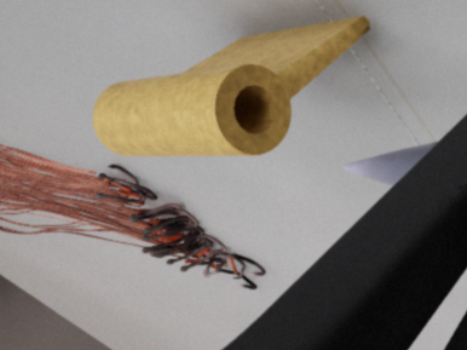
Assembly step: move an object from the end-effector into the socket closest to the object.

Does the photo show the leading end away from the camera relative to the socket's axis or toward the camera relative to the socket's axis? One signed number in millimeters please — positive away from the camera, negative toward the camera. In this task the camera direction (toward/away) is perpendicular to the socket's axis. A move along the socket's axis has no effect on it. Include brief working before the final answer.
Leading end at (345, 167), socket at (255, 109)
Gap along the axis ≈ 31.1 mm
Pushed straight in, it lands at (210, 166)
Its miss has a component of 46.9 px toward the camera
Scale that way ≈ 5.27 px/mm
Offset = 46.9 / 5.27 = 8.9 mm
Answer: -8.9

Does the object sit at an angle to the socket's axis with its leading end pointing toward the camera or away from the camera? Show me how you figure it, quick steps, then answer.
Leading end at (345, 167)
10 mm back along its center line: (397, 169)
If it were straight, that would be at (401, 167)
The difference has a component of 4.7 px toward the camera
At about 5.51 px/mm, that's 4.7 / 5.51 = 0.9 mm
Its back end leans asin(0.9 / 10) = 5° that way, so its leading end points away from the camera
Answer: Away

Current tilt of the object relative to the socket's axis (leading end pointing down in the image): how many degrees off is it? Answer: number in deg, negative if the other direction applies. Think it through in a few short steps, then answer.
Leading end at (345, 167)
10 mm back along its center line: (397, 169)
If it were straight, that would be at (401, 167)
The difference has a component of 1.0 px down in the image
At about 8.11 px/mm, that's 1.0 / 8.11 = 0.1 mm
Its back end leans asin(0.1 / 10) = 1° that way, so its leading end points up in the image
Answer: -1

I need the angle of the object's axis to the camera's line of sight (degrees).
38
